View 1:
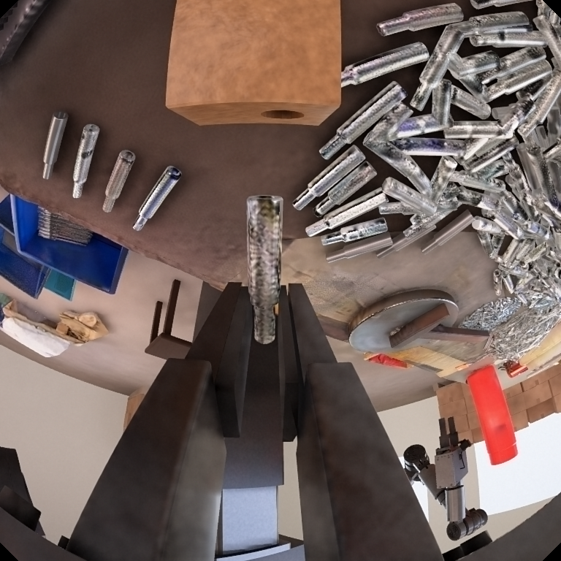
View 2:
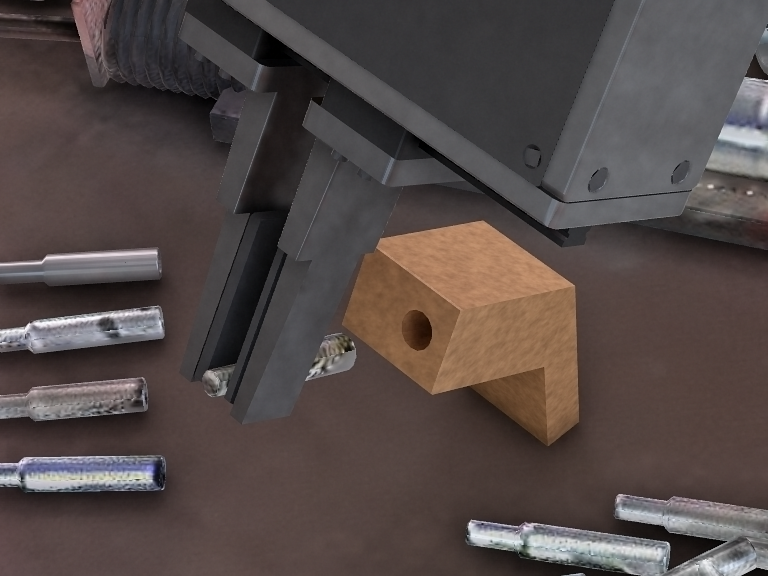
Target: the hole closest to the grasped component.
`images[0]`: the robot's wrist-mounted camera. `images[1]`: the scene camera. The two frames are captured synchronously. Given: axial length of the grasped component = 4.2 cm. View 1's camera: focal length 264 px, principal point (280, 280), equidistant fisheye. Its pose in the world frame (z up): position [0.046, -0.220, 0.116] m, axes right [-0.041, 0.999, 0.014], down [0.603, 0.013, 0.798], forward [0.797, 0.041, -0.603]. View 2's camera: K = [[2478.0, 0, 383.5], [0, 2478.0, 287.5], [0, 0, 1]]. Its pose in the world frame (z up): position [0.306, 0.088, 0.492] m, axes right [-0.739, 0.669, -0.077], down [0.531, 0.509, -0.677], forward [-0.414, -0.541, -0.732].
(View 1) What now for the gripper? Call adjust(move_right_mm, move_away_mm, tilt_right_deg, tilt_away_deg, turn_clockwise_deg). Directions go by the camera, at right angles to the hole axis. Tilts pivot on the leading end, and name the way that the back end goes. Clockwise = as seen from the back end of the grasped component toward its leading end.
adjust(3.5, -4.5, 0, -1, 0)

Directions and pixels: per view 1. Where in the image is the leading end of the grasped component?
(265, 197)

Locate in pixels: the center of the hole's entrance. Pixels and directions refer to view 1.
(282, 114)

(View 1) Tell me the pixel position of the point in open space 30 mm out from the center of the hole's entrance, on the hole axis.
(278, 242)

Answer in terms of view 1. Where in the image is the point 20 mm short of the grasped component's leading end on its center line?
(264, 272)

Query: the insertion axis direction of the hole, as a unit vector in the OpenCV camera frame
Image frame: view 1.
[0.03, -0.91, -0.40]

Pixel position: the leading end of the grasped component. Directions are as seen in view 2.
(343, 351)

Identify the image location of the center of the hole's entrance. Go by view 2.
(416, 330)

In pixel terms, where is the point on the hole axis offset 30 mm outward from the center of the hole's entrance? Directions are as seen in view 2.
(327, 349)

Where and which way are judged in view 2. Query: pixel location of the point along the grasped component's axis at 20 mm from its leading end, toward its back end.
(282, 366)

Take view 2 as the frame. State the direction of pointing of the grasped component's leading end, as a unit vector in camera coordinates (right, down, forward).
[0.68, -0.15, 0.71]

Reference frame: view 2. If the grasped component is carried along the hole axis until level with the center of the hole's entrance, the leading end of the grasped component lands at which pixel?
(401, 338)

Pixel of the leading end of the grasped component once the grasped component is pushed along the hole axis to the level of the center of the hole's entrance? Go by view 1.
(266, 118)

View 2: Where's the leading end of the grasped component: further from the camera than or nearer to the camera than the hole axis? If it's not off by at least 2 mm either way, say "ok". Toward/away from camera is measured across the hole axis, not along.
Further

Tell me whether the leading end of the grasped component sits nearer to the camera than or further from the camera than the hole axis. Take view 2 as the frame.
Further
